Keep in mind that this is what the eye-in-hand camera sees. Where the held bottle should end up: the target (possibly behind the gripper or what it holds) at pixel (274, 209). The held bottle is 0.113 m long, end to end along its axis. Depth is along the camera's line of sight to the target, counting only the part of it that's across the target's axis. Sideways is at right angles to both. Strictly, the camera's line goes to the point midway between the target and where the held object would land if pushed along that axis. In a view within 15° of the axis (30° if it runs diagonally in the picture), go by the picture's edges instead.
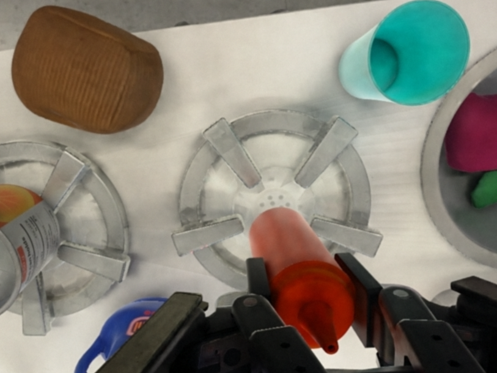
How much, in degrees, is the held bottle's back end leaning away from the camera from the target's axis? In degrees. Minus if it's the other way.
-1
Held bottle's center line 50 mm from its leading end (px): [293, 269]
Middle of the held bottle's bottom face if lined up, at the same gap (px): [282, 225]
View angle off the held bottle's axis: 19°
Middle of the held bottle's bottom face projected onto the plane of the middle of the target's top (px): [271, 218]
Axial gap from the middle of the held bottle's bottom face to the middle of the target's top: 36 mm
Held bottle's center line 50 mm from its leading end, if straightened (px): [293, 271]
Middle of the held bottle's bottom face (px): [278, 235]
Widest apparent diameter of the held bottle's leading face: 61 px
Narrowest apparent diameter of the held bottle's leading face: 57 px
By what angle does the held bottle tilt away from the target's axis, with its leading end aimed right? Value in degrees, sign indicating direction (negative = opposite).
0
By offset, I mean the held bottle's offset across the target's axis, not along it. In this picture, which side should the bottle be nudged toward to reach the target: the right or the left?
It should be nudged toward the right.
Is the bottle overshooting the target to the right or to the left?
left
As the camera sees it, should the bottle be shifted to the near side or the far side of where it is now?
the near side
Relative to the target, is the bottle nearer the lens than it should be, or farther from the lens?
Farther
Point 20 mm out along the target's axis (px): [278, 217]
